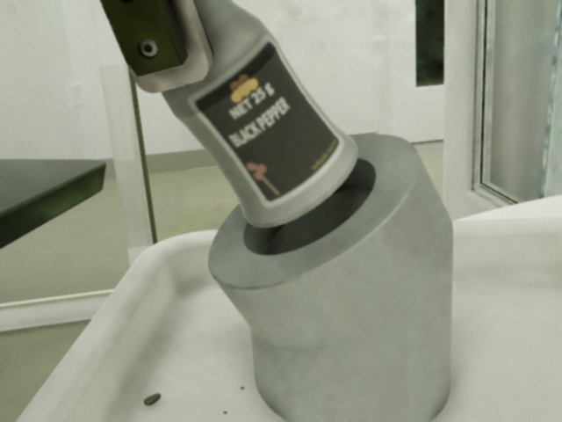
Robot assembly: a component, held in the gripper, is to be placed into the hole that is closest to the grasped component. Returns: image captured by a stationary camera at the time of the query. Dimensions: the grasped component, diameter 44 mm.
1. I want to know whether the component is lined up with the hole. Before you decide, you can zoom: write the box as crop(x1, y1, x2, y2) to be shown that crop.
crop(110, 0, 460, 350)
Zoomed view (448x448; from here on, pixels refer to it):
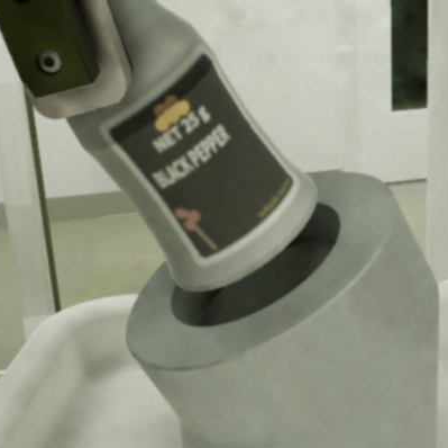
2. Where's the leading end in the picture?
(245, 234)
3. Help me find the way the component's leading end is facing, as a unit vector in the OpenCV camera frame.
[0.55, 0.72, 0.42]
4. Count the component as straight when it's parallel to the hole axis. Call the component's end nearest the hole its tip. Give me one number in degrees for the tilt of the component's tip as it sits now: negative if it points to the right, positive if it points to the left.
-4°
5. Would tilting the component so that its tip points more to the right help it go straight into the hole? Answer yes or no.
no
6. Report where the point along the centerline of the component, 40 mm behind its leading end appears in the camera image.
(155, 110)
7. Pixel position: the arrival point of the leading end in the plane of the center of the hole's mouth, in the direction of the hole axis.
(252, 244)
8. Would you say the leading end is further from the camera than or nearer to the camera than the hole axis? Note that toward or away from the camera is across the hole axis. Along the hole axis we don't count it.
Further
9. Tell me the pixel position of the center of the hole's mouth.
(252, 260)
